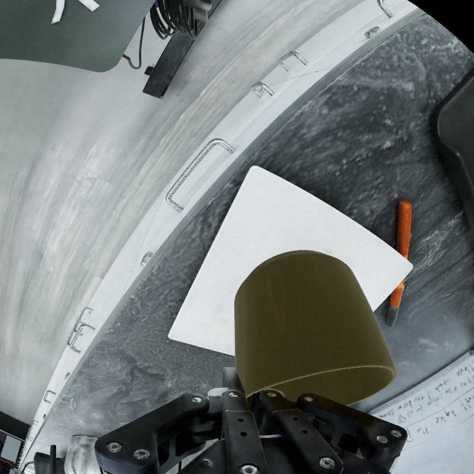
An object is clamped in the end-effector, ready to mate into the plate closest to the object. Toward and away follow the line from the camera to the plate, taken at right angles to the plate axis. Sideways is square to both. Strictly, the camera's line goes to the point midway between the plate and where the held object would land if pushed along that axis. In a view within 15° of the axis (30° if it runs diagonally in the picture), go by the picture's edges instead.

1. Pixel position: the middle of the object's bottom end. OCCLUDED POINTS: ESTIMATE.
(292, 285)
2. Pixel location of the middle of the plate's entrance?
(296, 299)
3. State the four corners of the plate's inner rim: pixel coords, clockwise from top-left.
(263, 169), (409, 268), (307, 369), (175, 332)
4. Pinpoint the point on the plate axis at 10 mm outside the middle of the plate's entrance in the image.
(299, 307)
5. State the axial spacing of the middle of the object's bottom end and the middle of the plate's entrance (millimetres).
11.2
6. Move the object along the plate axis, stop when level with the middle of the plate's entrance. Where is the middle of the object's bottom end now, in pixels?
(289, 277)
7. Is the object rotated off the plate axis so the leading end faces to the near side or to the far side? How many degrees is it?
11° to the near side
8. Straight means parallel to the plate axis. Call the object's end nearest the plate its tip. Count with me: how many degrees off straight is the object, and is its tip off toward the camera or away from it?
11 degrees, toward the camera.
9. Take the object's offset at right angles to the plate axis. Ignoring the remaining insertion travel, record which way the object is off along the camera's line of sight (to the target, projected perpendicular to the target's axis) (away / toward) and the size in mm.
Toward, 26.8 mm
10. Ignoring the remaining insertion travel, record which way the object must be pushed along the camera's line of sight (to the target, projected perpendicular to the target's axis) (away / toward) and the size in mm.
Away, 26.8 mm
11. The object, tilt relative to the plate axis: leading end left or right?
Right
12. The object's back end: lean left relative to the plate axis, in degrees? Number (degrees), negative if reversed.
+4
